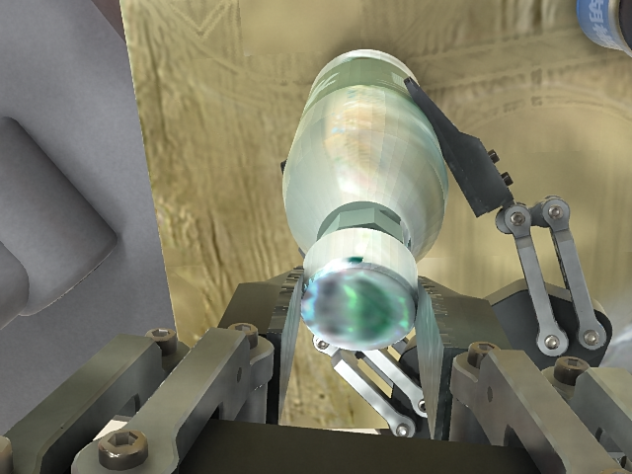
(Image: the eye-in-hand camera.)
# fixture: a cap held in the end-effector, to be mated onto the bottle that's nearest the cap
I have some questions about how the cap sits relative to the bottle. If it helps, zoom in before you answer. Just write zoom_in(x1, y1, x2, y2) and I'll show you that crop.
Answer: zoom_in(280, 190, 460, 370)
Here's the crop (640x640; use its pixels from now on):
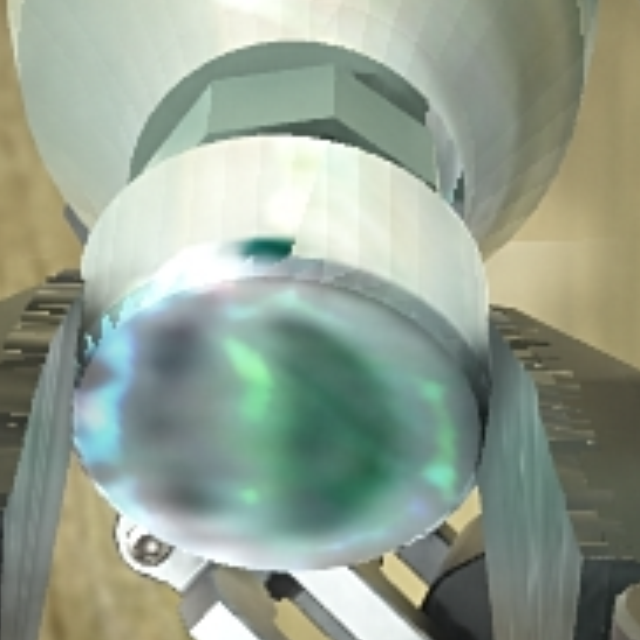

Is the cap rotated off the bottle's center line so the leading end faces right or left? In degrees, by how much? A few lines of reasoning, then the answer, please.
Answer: Leading end at [282, 293]
10 mm back along its center line: [277, 386]
If it were straight, that would be at [279, 355]
The difference has a component of 0.0 px left
At about 14.25 px/mm, that's 0.0 / 14.25 = 0.0 mm
Its back end leans asin(0.0 / 10) = 0° that way
So: 0°

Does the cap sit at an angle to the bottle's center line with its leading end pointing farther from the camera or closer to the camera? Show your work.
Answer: If it were straight, the cap would be seen about 26° from end-on
It's seen about 41° from end-on
Its back end leans 41 - 26 = 15° farther from the camera, so its leading end points closer to the camera
So: Closer

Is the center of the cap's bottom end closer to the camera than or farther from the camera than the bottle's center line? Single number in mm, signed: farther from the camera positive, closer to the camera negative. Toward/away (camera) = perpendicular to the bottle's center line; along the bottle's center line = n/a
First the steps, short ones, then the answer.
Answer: Leading end at [282, 293], bottle at [293, 263]
Gap along the axis ≈ 9.2 mm
Pushed straight on, it lands at [285, 241]
Its miss has a component of 21.6 px closer to the camera
Scale that way ≈ 11.67 px/mm
Offset = 21.6 / 11.67 = 1.9 mm
So: -1.9

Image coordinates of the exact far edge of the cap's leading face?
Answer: [275, 440]

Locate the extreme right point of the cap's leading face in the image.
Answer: [491, 305]

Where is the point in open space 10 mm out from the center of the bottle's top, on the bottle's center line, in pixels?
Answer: [290, 321]

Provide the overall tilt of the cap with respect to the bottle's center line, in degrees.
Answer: 15
